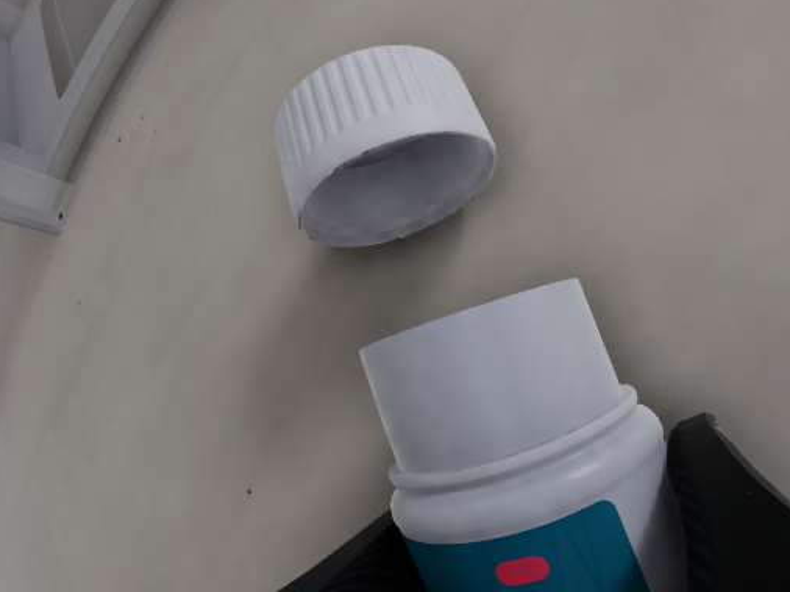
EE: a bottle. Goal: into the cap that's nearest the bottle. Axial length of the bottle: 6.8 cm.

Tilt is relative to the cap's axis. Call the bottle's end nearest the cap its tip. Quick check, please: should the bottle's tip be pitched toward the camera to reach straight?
No

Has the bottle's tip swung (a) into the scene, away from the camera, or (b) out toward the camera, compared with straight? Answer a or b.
b

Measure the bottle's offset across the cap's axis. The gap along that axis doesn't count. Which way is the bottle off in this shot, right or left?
It's off to the right.

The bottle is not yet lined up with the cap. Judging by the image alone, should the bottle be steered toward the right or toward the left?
Toward the left

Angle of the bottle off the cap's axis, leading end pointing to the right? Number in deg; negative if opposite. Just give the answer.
4.7

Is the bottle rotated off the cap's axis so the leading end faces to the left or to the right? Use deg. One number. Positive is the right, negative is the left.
4.7

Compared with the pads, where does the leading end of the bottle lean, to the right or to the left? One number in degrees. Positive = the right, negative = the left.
0.1

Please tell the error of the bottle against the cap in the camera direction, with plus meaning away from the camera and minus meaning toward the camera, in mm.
-8.8 mm

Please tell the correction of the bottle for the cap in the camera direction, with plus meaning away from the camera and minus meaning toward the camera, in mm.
+8.8 mm
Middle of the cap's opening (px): (400, 196)
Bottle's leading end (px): (470, 319)
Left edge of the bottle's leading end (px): (361, 352)
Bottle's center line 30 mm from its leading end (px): (548, 522)
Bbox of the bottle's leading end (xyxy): [359, 278, 577, 352]

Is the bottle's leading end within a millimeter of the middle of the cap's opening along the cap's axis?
No
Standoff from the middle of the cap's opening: 24.7 mm
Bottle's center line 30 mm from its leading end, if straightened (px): (569, 521)
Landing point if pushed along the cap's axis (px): (405, 167)
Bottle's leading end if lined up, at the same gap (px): (458, 335)
